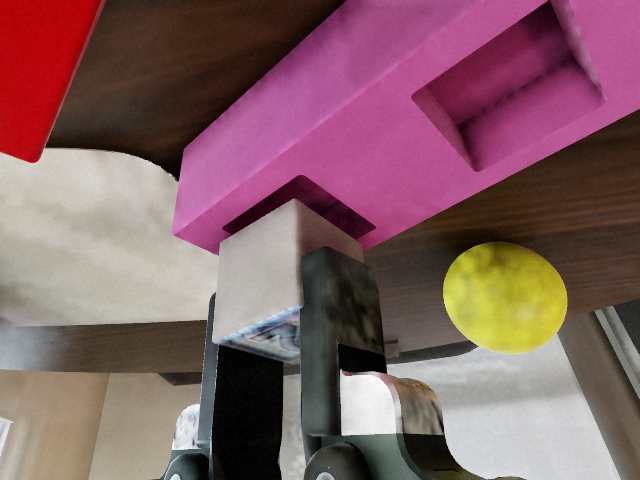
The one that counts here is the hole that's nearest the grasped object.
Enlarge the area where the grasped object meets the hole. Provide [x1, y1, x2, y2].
[130, 90, 470, 430]
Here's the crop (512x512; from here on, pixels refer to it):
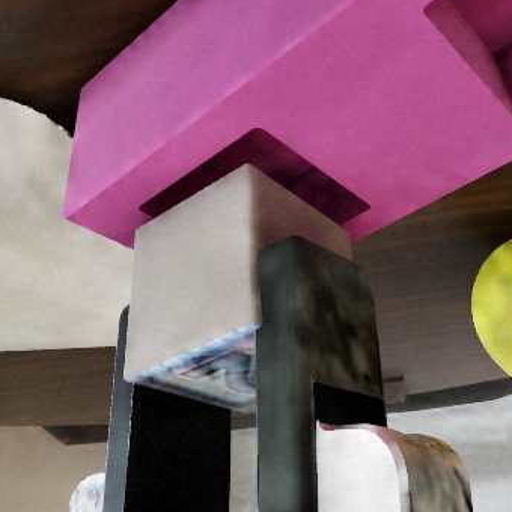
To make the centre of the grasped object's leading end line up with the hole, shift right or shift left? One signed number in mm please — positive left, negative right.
-2.5
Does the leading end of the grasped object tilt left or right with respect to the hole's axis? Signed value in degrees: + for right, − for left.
-0.2
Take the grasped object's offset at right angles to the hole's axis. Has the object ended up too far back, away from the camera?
Yes
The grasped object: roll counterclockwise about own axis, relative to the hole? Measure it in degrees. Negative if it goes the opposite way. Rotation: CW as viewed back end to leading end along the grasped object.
-2.1
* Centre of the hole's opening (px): (257, 208)
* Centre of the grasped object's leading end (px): (244, 229)
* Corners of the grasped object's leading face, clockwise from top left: (133, 228), (246, 158), (349, 229), (242, 282)
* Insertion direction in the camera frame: [-0.08, -0.82, 0.57]
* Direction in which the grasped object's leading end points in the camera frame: [-0.08, -0.82, 0.56]
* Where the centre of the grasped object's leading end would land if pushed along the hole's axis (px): (244, 225)
